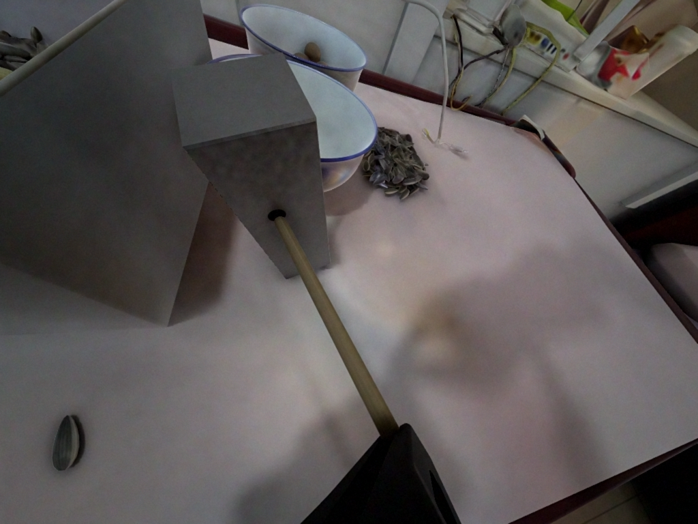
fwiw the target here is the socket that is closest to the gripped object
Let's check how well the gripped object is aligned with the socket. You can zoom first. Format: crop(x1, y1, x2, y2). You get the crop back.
crop(230, 170, 330, 270)
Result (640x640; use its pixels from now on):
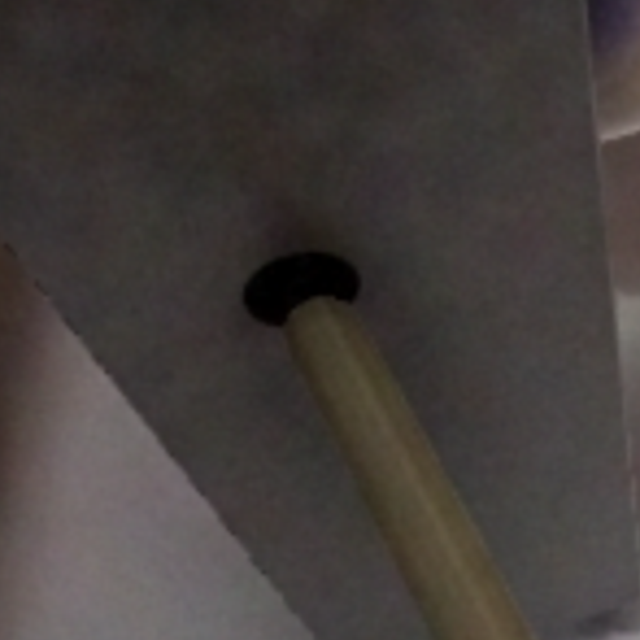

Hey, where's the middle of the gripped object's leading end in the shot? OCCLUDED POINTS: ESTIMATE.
(312, 313)

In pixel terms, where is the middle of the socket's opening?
(302, 290)

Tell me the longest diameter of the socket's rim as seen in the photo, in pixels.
107 px

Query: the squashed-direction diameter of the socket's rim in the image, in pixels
66 px

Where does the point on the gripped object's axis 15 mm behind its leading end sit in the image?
(400, 481)

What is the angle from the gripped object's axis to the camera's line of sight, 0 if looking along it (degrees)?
56 deg

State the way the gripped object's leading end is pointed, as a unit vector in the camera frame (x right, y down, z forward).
[-0.49, -0.83, 0.26]

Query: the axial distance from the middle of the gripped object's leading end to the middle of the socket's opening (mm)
2 mm

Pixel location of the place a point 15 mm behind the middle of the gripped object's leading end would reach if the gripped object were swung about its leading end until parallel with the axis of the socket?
(371, 486)

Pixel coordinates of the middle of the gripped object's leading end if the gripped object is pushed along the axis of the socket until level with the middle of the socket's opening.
(306, 295)

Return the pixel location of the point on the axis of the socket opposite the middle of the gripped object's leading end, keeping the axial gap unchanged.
(308, 308)

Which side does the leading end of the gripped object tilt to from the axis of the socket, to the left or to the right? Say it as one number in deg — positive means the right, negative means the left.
-8

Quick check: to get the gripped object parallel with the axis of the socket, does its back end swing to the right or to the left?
Left

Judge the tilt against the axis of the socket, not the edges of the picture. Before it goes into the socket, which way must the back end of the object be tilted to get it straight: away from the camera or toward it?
The back end must be tilted 3° toward the camera.

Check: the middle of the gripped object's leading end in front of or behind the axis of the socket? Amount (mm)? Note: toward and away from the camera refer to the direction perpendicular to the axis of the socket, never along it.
Behind, 1 mm
